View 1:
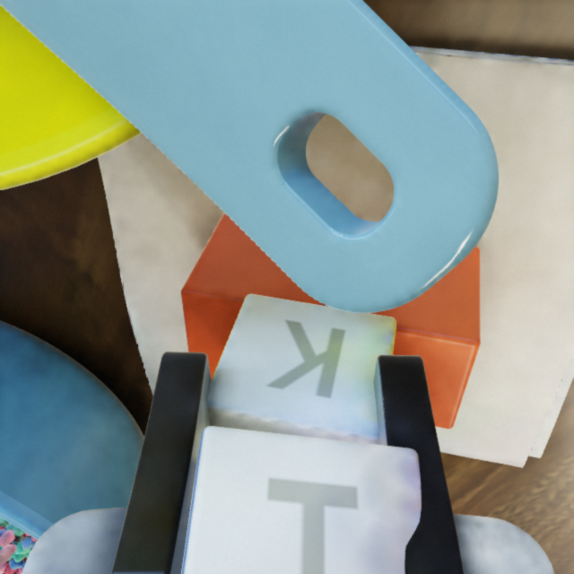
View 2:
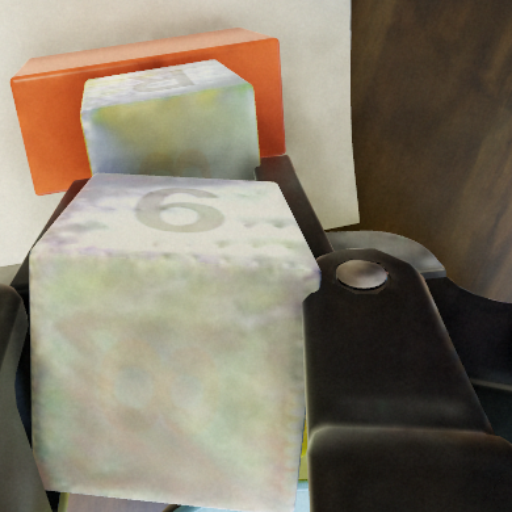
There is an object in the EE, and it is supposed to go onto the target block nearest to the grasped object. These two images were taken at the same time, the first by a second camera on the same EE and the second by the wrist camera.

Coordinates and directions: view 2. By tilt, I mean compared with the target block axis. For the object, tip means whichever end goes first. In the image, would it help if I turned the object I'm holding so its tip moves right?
No
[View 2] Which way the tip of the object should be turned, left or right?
It should be turned to the left.
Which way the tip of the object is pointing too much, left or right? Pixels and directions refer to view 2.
It points too much to the right.
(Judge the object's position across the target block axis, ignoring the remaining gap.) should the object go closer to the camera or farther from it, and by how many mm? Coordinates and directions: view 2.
closer to the camera, 11 mm
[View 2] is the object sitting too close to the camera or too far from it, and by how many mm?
too far from the camera, 11 mm
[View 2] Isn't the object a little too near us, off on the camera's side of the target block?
No
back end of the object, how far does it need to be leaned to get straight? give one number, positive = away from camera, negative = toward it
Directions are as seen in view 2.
+8.6°
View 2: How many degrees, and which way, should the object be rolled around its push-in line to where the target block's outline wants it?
10.5° counterclockwise.
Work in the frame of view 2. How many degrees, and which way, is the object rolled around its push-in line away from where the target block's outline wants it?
10.5° clockwise.
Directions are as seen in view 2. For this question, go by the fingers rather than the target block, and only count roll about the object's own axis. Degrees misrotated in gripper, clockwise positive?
+11.1°
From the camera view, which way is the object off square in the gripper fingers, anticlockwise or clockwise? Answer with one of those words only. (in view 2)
clockwise
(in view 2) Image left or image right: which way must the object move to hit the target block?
Image right
